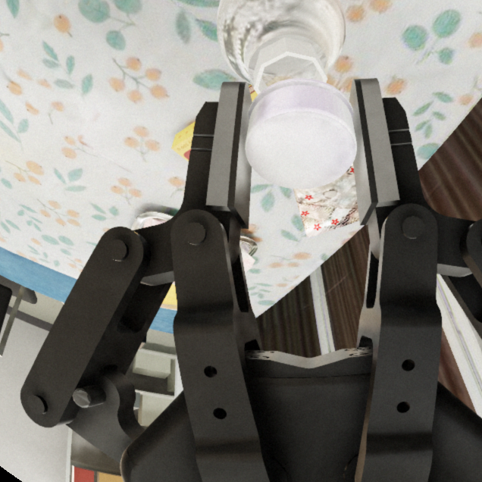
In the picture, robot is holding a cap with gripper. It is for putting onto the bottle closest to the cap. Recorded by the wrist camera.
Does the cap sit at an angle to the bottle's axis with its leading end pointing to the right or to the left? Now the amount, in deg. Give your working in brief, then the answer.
Leading end at [300, 122]
10 mm back along its center line: [301, 145]
If it were straight, that would be at [305, 145]
The difference has a component of 4.0 px to the left
At about 3.68 px/mm, that's 4.0 / 3.68 = 1.1 mm
Its back end leans asin(1.1 / 10) = 6° that way, so its leading end points to the right
=> right, 6°
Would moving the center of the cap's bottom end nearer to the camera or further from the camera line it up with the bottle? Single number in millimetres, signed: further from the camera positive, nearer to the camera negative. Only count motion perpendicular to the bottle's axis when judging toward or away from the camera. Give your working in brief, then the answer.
Leading end at [300, 122], bottle at [290, 84]
Gap along the axis ≈ 23.1 mm
Pushed straight on, it lands at [293, 80]
Its miss has a component of 3.4 px nearer to the camera
Scale that way ≈ 2.41 px/mm
Offset = 3.4 / 2.41 = 1.4 mm
=> 1.4
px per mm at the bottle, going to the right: 2.9
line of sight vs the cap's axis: 39°
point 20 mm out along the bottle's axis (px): [297, 120]
